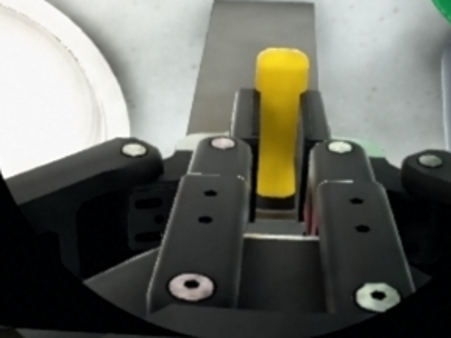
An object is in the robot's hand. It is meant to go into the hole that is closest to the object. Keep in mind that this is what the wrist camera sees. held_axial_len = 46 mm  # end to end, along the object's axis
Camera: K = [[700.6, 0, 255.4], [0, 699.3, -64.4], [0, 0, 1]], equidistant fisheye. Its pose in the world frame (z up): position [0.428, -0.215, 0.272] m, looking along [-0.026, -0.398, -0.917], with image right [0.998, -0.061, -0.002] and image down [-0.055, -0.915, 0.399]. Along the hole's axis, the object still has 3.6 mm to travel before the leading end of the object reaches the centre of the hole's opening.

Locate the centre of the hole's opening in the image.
x=275, y=196
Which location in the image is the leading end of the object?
x=273, y=191
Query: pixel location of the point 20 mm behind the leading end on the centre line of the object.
x=278, y=134
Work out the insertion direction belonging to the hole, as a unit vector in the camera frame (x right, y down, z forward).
[-0.02, 0.92, 0.40]
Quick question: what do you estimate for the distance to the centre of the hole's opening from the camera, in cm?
21.1 cm
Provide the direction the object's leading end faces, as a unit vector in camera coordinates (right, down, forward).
[-0.05, 0.96, 0.27]
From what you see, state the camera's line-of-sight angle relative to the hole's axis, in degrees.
45.2°
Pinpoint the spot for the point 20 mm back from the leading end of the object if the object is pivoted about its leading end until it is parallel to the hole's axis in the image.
x=276, y=140
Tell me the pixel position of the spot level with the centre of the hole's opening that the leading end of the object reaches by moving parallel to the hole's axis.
x=273, y=200
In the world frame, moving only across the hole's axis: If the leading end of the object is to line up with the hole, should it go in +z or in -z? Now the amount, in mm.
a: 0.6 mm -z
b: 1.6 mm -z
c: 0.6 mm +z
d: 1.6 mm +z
b
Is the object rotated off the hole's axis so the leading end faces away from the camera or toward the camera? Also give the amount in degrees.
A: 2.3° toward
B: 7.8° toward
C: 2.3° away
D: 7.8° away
B
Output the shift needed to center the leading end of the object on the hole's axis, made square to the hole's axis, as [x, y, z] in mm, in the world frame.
[0.6, -0.1, -1.6]
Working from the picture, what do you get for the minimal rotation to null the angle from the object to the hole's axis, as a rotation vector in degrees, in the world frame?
[8, -1, 2]
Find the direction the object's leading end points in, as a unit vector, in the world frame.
[-0.11, -0.99, 0.13]
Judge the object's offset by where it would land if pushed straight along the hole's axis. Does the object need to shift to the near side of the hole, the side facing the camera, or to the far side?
far
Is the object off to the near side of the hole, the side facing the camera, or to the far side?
near
